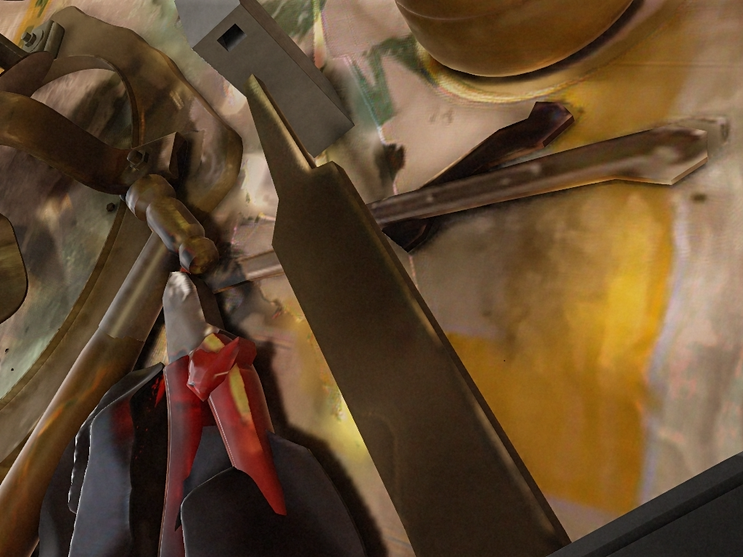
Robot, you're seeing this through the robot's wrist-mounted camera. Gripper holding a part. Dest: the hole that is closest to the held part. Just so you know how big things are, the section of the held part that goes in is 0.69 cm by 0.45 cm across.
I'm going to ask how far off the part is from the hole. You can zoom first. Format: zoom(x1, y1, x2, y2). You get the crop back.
zoom(160, 0, 340, 180)
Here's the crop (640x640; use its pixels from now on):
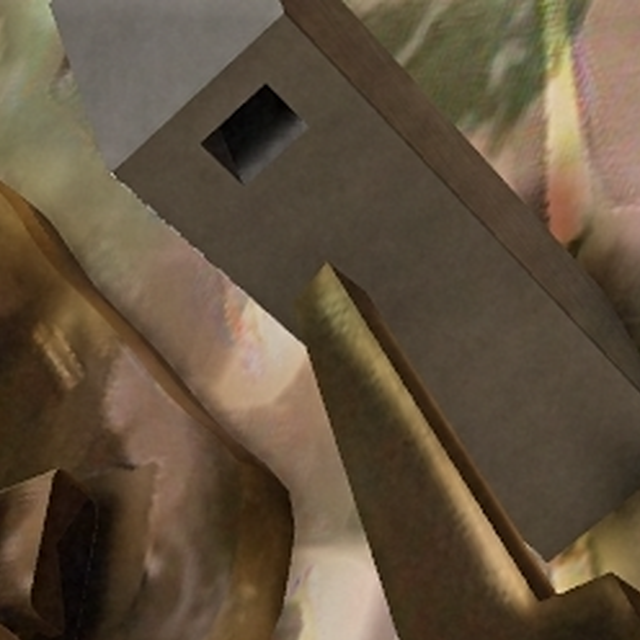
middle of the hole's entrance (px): (254, 135)
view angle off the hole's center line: 31°
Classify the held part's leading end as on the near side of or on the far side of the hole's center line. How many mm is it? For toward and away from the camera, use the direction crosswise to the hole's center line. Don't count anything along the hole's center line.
4.7 mm to the far side
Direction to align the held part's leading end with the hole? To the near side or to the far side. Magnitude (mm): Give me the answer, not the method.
4.7 mm to the near side
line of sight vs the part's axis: 34°
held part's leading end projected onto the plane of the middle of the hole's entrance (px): (277, 179)
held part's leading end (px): (328, 296)
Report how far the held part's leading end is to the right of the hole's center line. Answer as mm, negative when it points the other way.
0.3
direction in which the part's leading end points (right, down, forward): [-0.37, -0.73, 0.57]
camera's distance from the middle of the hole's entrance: 20.5 cm
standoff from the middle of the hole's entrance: 18.9 mm
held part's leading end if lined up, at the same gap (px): (305, 252)
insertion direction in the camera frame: [-0.36, -0.75, 0.56]
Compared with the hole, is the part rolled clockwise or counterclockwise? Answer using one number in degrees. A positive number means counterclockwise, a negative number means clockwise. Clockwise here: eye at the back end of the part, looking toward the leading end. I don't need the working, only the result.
5
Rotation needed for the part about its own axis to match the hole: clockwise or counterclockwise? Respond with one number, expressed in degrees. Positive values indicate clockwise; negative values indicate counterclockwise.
5
